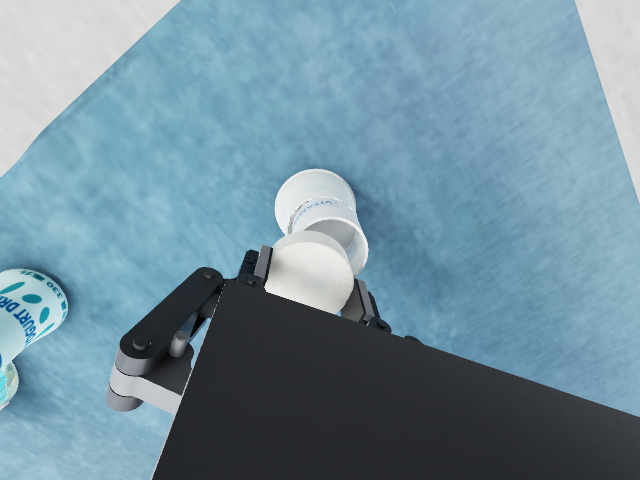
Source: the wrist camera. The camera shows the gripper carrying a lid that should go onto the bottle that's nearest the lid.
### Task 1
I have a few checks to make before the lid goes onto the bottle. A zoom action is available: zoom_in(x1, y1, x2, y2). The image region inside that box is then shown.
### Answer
zoom_in(240, 180, 440, 380)
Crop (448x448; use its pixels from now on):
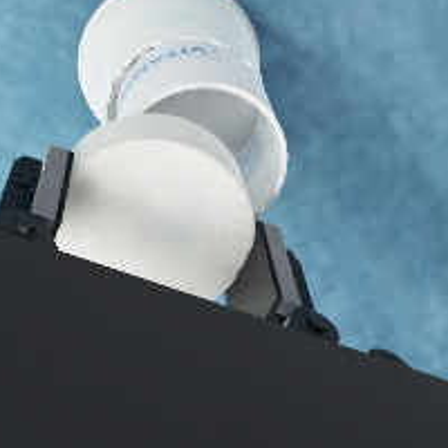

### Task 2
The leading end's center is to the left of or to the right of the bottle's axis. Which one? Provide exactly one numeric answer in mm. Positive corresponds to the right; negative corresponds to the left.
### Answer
-15.6

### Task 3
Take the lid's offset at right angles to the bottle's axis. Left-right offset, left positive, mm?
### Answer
15.6 mm

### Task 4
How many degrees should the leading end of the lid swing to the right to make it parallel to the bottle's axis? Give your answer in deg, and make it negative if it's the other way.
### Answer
-1

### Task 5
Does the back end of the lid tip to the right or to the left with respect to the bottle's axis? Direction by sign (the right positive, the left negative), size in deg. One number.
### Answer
-1

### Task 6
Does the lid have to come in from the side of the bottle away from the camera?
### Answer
Yes

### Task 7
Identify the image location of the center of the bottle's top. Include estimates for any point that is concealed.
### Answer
[201, 163]

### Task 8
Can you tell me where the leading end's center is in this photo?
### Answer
[150, 199]

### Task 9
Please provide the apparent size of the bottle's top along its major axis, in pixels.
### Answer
173 px

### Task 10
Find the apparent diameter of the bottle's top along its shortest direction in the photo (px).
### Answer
157 px

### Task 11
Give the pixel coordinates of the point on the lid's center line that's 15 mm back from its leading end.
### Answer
[150, 227]

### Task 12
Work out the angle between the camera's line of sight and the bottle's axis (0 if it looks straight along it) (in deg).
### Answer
24°

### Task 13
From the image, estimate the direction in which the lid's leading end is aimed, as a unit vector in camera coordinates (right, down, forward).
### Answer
[-0.05, -0.42, 0.90]

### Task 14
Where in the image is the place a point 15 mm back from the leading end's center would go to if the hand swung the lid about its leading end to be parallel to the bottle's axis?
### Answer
[151, 224]

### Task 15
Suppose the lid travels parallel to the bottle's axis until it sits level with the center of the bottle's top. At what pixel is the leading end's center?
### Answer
[149, 194]
